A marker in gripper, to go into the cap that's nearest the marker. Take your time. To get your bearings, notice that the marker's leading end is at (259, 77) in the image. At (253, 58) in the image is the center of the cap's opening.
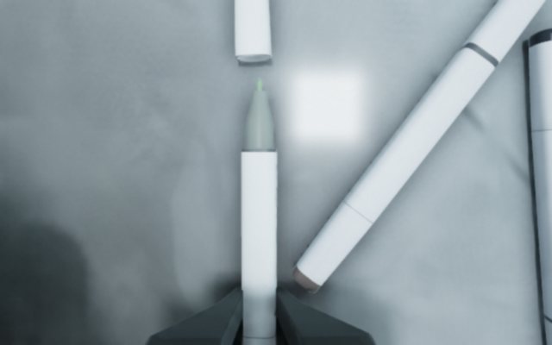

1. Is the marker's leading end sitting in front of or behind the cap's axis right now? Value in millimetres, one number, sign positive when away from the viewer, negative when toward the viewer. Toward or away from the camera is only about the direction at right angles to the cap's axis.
-0.3
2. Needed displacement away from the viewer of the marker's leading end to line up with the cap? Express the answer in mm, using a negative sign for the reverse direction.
0.3
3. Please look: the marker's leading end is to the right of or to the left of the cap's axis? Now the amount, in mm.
right, 2.1 mm
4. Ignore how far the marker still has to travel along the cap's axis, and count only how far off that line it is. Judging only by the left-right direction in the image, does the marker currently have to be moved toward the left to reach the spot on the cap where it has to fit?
Yes
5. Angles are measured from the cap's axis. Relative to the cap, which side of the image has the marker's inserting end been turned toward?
Right
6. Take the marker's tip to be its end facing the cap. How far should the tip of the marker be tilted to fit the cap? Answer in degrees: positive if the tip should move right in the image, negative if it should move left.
-1.9°
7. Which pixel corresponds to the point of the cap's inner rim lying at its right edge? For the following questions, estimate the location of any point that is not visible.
(269, 58)
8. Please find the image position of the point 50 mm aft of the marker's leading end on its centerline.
(259, 197)
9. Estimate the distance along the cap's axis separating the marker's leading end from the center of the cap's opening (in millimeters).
7.6 mm
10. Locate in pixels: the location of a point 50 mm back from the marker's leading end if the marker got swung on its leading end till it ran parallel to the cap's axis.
(263, 197)
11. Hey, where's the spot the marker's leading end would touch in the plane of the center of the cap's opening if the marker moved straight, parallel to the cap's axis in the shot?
(259, 58)
